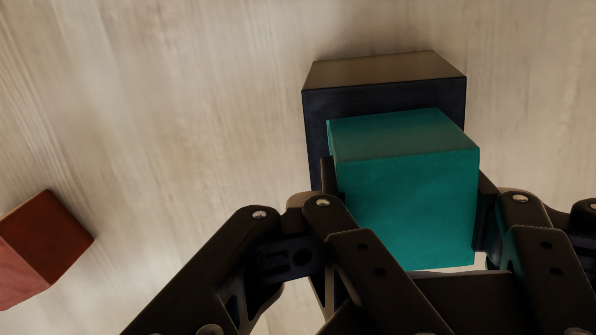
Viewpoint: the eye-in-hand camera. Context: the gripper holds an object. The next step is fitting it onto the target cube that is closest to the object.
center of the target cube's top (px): (383, 158)
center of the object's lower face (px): (383, 163)
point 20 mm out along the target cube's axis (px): (388, 179)
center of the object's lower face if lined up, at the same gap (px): (384, 161)
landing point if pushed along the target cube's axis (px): (382, 159)

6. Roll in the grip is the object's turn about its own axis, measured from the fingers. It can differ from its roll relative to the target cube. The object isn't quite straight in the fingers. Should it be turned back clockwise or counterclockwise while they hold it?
It should be turned back clockwise, 5.5 degrees.

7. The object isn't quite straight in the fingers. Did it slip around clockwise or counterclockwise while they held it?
It slipped around counterclockwise, 5.5 degrees.

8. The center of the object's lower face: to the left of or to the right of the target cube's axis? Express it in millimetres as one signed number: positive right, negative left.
-0.6

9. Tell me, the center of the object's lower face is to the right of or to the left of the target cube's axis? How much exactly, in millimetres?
0.6 mm left

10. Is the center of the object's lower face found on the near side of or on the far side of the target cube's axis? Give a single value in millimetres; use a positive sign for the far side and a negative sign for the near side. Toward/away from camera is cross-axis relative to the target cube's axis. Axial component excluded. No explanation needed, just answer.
0.5

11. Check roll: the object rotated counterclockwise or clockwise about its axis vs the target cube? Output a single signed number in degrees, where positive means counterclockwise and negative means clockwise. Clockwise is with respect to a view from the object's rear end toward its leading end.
1.4
